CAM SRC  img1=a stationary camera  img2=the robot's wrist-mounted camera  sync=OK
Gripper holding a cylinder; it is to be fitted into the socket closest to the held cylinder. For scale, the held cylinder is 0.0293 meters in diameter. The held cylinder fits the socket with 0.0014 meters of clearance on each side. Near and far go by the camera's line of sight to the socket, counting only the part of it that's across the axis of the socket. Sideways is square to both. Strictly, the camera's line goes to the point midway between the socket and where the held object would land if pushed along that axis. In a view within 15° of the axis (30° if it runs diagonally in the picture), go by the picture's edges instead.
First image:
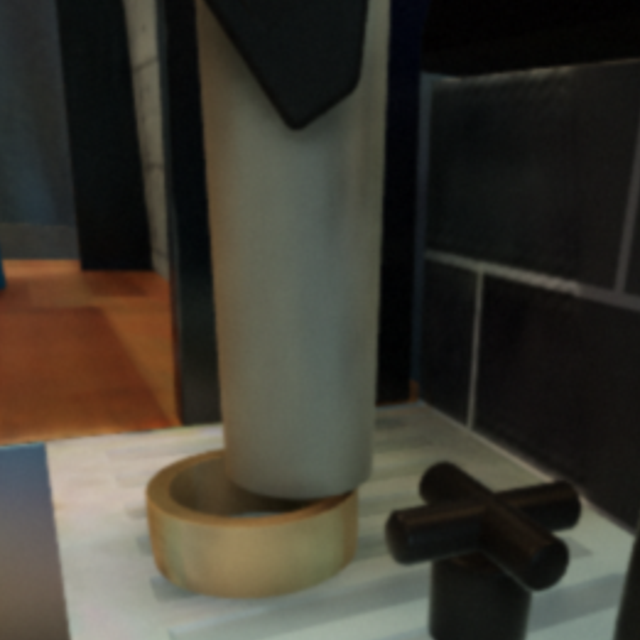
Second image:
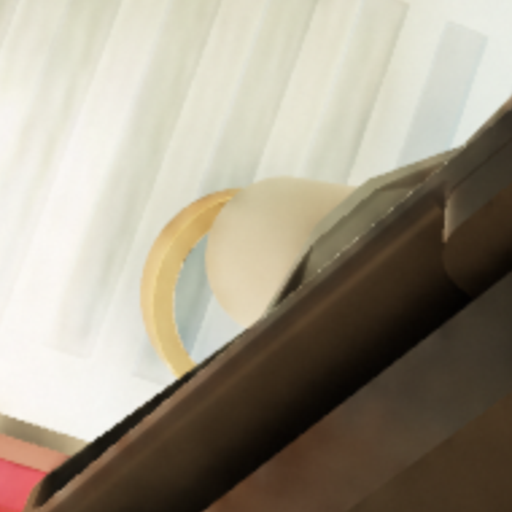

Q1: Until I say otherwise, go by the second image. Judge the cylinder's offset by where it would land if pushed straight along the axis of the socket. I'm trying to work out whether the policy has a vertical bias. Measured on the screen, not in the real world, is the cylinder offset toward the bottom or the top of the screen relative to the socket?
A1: Top

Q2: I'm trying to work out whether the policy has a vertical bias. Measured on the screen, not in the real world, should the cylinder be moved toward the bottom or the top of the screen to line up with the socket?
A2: Bottom

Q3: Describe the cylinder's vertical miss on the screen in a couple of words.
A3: Too far up
